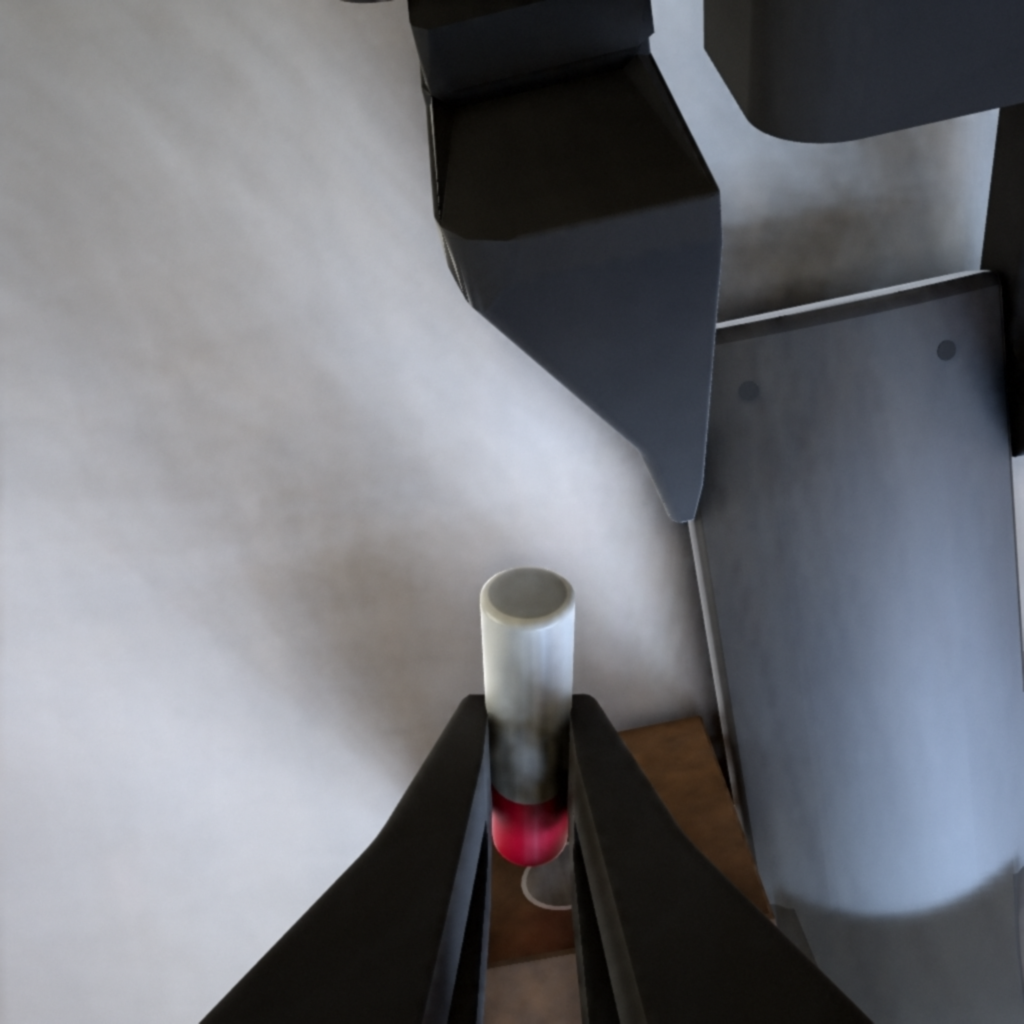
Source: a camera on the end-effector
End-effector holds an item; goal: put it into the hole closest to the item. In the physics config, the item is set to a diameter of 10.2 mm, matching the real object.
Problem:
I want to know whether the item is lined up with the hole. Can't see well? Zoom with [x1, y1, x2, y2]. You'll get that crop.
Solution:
[340, 584, 780, 1024]
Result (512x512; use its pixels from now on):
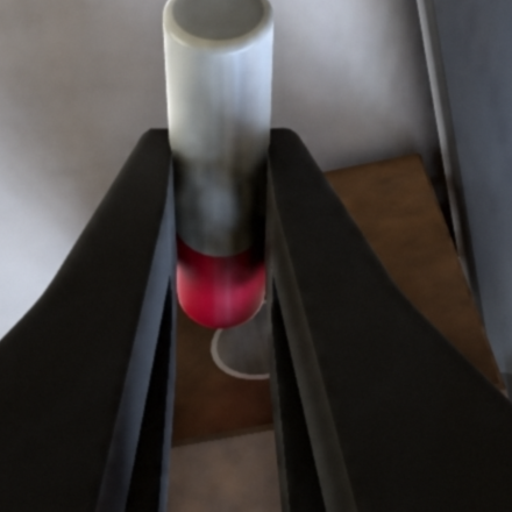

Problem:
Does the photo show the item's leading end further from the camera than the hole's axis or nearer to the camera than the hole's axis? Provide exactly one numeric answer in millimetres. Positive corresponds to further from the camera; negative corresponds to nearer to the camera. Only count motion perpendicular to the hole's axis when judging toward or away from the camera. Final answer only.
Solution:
+1

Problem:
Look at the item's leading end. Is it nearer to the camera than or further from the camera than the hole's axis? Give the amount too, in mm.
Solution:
Further, 1 mm

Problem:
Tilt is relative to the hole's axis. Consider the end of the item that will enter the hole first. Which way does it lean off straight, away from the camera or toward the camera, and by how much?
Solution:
Away from the camera, 22.7°

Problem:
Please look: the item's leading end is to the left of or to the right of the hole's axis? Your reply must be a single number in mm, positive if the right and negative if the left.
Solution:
-4

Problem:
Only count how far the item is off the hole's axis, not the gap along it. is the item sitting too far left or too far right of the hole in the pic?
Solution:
too far left

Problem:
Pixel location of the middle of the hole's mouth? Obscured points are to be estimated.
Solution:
(268, 336)

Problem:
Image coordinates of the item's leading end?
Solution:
(221, 297)

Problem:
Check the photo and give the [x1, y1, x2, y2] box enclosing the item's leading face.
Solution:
[178, 260, 263, 336]

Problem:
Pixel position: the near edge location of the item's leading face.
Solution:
(228, 335)

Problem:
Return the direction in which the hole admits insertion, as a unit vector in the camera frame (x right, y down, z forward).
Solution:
[0.24, 0.94, 0.23]

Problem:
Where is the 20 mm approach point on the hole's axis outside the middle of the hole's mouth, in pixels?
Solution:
(228, 189)

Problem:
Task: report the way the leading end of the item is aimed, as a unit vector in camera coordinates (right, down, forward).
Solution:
[0.02, 0.82, 0.56]

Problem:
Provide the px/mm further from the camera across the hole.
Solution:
5.4

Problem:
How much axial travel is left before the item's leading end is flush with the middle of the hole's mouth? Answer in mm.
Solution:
6 mm

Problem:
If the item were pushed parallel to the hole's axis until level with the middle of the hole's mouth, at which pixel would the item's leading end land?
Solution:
(234, 343)

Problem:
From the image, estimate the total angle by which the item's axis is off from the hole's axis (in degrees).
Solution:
24.5°
